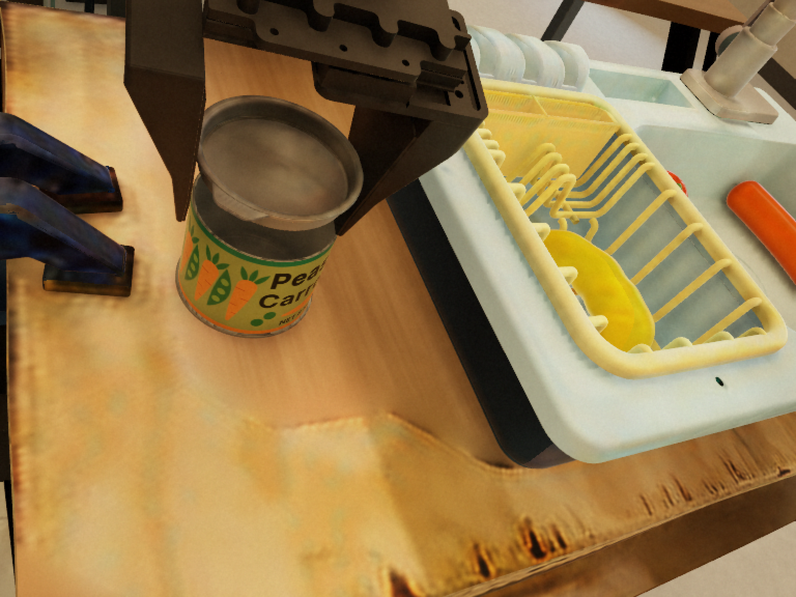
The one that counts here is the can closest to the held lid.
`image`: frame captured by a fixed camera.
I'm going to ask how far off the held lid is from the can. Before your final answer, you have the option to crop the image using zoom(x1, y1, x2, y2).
zoom(130, 60, 410, 340)
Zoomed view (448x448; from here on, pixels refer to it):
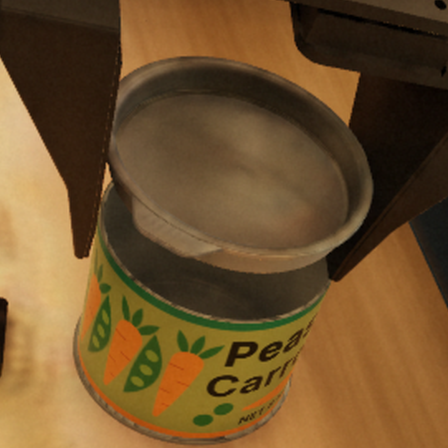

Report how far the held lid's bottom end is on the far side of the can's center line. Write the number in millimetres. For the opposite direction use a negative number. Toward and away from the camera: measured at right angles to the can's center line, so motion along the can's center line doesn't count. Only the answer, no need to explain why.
-8

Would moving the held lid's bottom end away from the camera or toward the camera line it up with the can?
Away

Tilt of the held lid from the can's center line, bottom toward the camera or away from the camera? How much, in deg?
Away, 2°

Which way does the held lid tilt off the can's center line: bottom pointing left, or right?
Left

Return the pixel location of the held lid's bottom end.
(234, 179)

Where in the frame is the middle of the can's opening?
(222, 231)

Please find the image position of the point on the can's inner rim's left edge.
(107, 195)

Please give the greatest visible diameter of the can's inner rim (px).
234 px

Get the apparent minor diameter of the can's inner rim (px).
155 px

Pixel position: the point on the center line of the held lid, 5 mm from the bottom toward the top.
(239, 164)

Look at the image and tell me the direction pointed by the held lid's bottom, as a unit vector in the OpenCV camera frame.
[-0.39, 0.56, 0.74]

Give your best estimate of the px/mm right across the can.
3.8

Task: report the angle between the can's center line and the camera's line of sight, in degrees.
47°

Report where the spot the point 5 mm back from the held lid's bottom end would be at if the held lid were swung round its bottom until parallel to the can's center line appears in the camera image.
(238, 163)

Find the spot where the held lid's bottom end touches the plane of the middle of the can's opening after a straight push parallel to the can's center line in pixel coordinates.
(213, 250)
